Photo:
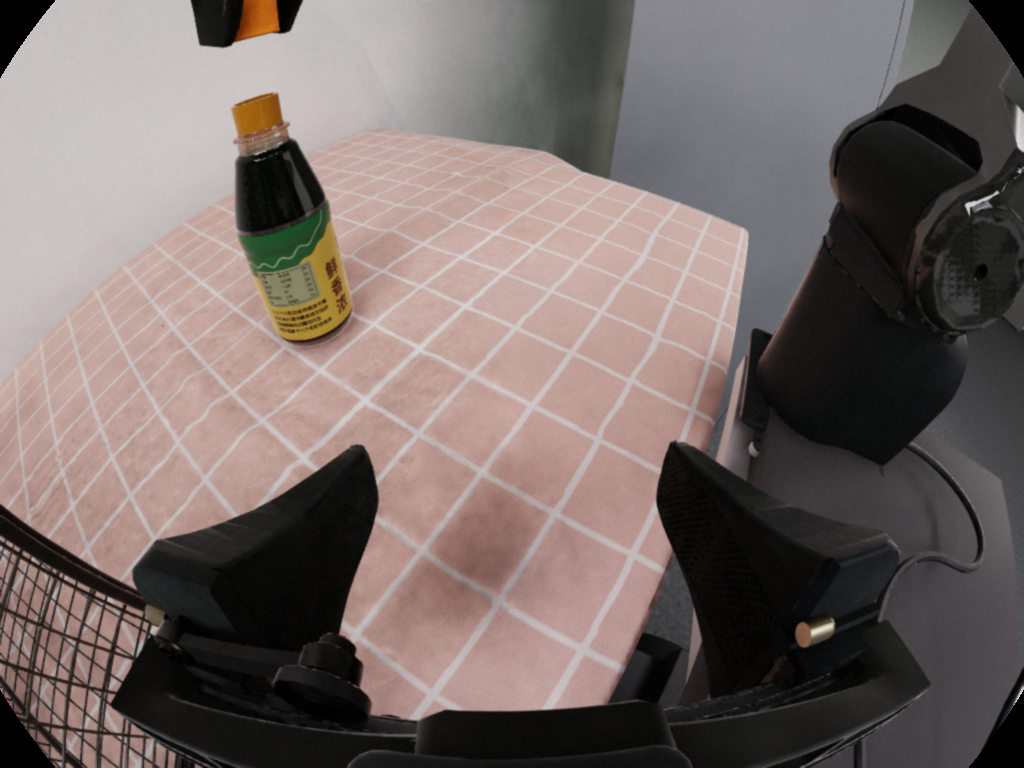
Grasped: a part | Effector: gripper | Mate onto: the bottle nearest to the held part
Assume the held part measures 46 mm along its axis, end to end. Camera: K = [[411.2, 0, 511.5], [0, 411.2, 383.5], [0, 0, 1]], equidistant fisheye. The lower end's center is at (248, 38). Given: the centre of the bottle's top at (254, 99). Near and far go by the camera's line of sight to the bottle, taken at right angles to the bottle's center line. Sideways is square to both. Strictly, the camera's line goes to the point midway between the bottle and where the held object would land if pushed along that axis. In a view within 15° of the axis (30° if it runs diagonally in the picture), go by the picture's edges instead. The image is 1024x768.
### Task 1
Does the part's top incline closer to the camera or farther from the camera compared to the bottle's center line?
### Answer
Closer

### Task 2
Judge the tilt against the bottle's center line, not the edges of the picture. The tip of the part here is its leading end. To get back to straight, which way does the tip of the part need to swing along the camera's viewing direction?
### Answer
Toward the camera

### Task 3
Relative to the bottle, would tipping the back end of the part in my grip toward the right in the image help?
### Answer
No

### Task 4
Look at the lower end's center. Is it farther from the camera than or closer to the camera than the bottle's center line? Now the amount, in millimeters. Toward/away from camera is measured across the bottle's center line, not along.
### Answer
Can't tell exactly from this view: somewhere between 7.0 mm closer and 18.0 mm farther. I'd look again from closer, or from another side.

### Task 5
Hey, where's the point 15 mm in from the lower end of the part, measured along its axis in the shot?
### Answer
(245, 10)

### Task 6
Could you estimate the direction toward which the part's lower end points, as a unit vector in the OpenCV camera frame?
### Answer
[-0.09, 0.63, 0.77]

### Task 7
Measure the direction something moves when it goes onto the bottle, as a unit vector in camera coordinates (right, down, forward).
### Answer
[-0.04, 0.64, 0.76]

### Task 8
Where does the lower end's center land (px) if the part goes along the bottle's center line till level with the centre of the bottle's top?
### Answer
(257, 98)
